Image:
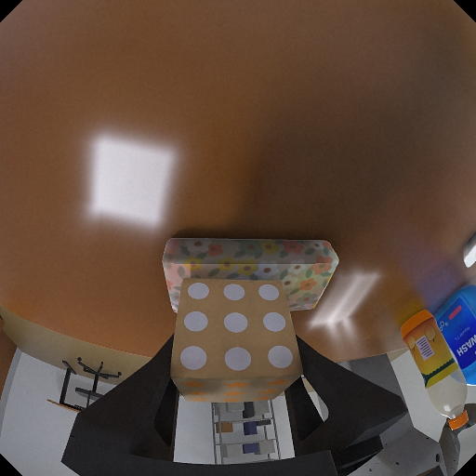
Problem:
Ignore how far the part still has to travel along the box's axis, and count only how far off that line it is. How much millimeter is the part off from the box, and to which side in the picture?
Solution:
15 mm to the left
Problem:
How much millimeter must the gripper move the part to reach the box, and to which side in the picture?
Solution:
15 mm to the right
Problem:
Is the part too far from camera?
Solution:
Yes
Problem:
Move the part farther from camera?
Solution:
No
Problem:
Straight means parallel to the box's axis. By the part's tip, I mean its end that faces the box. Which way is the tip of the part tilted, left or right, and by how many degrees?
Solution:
Right, 2 degrees
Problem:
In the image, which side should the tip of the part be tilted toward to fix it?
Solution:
Left
